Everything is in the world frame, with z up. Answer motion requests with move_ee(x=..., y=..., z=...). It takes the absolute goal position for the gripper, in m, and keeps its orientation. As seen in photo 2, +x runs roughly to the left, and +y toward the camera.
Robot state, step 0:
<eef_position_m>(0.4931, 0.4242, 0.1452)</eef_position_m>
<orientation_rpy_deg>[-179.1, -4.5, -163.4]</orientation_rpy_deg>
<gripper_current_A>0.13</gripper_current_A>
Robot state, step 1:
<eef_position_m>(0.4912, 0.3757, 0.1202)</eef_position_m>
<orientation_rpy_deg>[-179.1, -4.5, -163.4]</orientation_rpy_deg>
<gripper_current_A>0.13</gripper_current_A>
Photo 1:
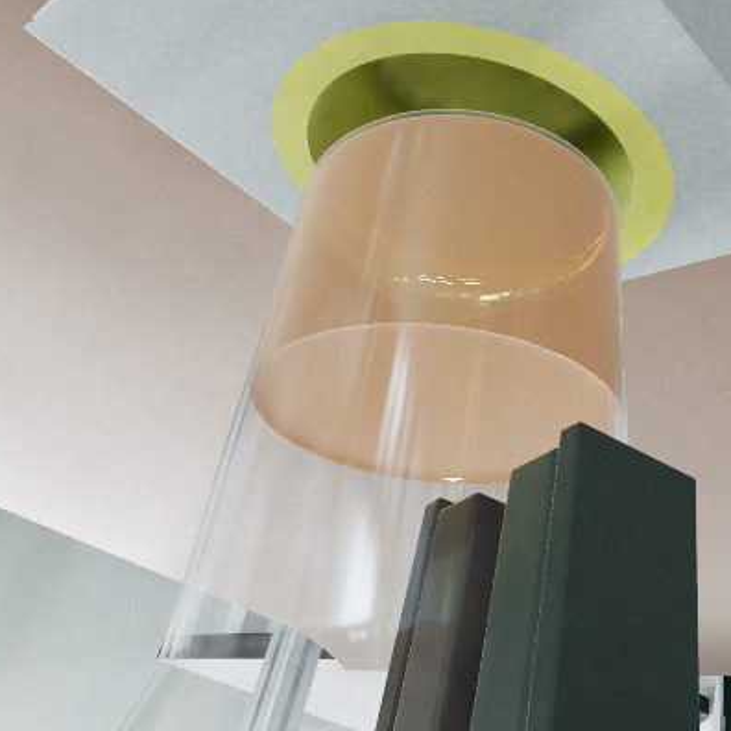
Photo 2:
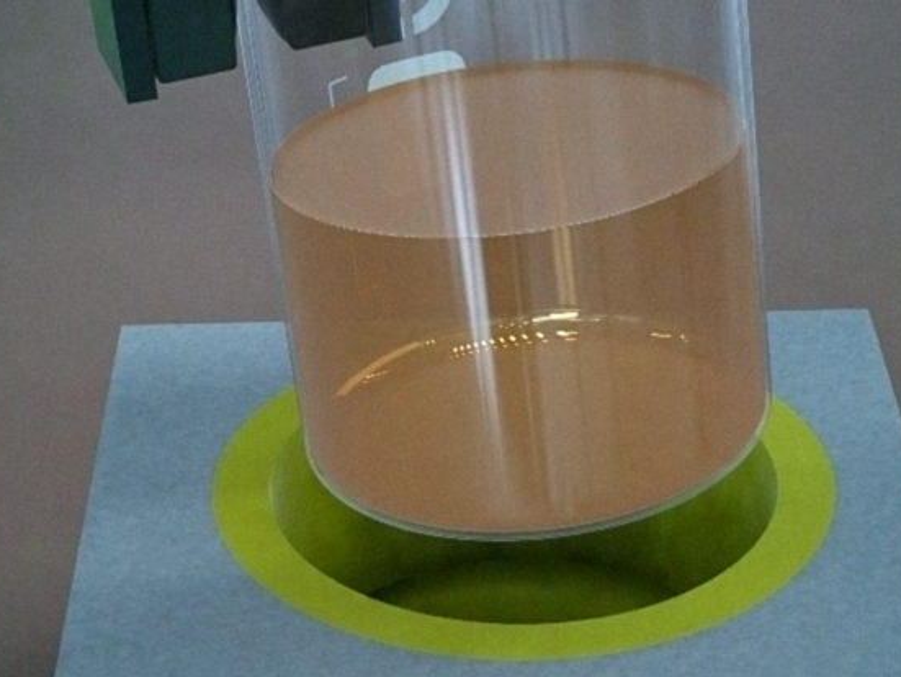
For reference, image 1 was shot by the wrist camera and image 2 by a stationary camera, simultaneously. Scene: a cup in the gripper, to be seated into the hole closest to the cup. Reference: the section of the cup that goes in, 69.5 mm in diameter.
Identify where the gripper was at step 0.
(0.4931, 0.4242, 0.1452)

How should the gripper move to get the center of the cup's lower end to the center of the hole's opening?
move_ee(x=0.4938, y=0.3790, z=0.1152)
